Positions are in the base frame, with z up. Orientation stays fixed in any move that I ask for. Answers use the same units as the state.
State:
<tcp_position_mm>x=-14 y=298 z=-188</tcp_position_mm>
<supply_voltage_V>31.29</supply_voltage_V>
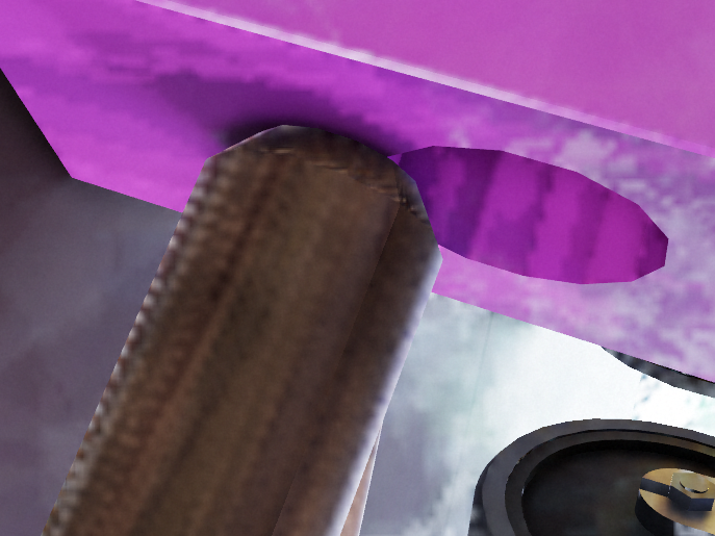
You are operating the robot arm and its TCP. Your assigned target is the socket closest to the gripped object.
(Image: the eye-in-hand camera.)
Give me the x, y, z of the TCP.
x=-14 y=298 z=-188
